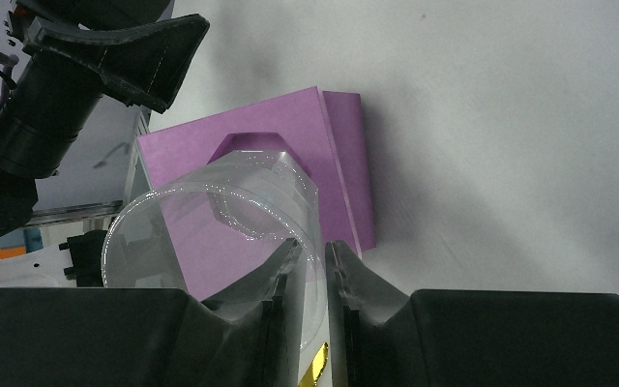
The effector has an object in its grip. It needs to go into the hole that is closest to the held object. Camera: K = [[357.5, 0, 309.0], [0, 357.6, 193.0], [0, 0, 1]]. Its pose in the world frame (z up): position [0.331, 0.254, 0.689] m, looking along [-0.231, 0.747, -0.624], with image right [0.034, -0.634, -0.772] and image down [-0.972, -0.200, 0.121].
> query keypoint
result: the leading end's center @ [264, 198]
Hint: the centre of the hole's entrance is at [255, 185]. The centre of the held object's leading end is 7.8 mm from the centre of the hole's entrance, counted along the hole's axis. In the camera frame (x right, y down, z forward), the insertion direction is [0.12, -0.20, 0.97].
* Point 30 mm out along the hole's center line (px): [240, 195]
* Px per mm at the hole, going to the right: 1.6
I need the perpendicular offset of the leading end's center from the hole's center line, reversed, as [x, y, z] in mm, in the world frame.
[6.3, 5.5, 4.9]
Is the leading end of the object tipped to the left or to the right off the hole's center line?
Left
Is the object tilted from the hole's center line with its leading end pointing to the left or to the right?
Left
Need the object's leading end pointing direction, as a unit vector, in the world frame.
[0.14, 0.70, -0.70]
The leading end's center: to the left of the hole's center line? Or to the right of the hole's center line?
Right
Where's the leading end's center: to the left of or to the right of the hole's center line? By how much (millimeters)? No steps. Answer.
7.1 mm right
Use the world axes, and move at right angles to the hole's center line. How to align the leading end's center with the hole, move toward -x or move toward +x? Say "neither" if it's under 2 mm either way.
+x
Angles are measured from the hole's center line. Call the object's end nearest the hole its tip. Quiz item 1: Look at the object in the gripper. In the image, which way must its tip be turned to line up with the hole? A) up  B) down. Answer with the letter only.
B
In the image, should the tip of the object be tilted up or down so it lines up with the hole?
down
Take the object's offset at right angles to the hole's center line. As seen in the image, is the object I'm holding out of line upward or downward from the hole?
downward
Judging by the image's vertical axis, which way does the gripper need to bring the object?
Up
